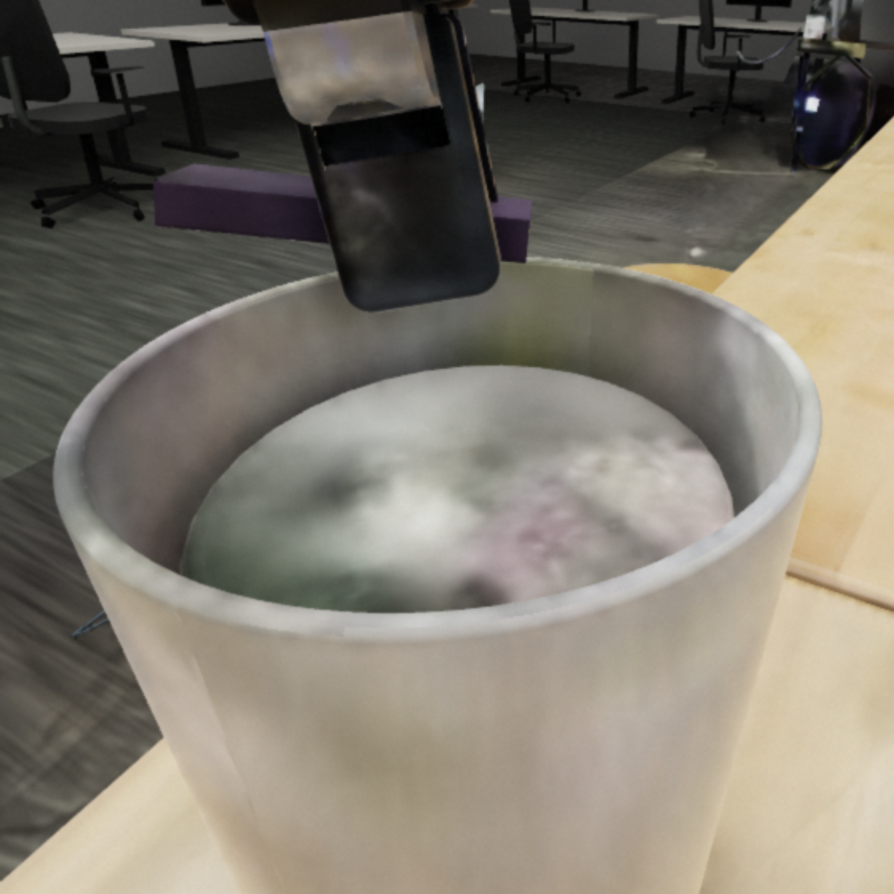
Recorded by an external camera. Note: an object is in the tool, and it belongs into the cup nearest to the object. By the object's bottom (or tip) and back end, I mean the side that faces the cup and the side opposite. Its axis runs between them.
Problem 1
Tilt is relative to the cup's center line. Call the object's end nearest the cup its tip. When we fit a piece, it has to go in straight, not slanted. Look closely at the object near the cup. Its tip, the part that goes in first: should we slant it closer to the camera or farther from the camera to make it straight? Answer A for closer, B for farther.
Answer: B
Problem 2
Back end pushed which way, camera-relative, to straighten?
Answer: Toward the camera.
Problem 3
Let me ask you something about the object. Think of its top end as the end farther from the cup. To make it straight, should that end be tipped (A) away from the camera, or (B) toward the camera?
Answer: B
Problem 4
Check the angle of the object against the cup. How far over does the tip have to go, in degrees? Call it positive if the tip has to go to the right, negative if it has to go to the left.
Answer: +6°
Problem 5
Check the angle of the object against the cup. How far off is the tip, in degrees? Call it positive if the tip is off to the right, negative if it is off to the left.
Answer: -6°
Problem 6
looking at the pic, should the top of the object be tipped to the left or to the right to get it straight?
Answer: left
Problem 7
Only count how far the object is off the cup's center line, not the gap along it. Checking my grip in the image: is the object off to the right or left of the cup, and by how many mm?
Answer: Left, 14.7 mm
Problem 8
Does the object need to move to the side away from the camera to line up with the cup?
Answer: No
